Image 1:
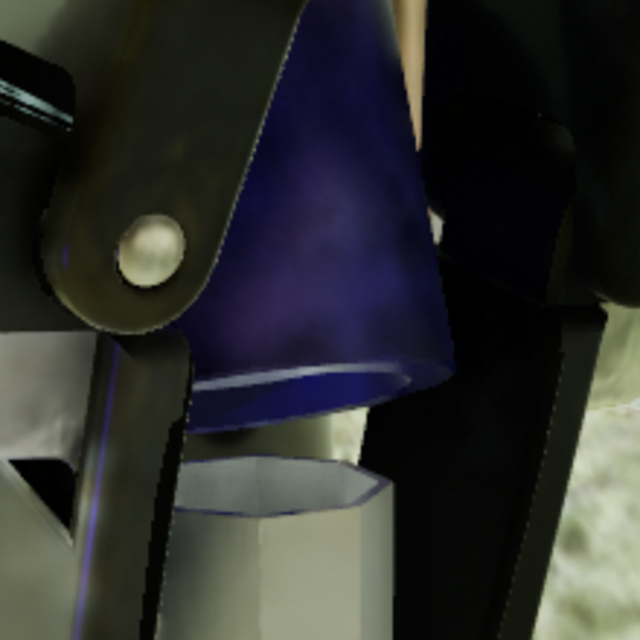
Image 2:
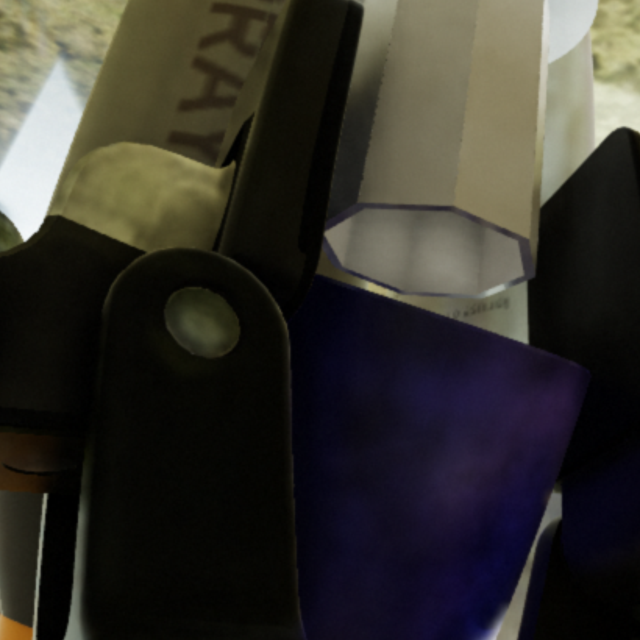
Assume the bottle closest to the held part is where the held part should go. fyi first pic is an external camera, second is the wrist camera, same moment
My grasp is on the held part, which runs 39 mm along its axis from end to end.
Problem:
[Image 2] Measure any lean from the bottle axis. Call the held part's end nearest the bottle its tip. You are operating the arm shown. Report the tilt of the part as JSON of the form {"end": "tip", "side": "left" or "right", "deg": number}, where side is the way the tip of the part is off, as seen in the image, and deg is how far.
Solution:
{"end": "tip", "side": "right", "deg": 11}

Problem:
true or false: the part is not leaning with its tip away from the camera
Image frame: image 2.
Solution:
true

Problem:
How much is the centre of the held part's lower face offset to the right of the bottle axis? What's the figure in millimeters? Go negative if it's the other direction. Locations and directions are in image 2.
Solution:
+0.5

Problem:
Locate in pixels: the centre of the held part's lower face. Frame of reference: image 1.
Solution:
(256, 403)

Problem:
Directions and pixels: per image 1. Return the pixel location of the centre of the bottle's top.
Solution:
(258, 483)

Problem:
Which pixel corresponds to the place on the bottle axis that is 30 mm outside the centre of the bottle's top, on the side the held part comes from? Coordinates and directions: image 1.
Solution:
(253, 141)

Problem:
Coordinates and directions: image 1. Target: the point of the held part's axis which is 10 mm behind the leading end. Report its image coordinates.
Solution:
(240, 292)

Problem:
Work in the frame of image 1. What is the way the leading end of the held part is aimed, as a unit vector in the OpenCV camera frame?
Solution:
[0.13, 0.98, -0.13]

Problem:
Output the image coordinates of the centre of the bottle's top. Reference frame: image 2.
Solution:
(424, 255)

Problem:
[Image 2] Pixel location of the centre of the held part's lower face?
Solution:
(420, 320)

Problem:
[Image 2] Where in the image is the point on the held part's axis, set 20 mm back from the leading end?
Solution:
(354, 506)

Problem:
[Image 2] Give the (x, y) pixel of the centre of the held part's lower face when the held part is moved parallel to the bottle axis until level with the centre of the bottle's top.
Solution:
(429, 255)

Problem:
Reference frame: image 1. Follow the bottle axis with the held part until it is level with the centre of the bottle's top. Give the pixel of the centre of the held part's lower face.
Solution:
(257, 484)

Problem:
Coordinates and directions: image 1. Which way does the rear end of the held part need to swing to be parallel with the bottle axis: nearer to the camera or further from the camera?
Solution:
nearer

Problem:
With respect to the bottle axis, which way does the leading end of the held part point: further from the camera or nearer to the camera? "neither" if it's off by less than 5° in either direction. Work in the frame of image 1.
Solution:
nearer
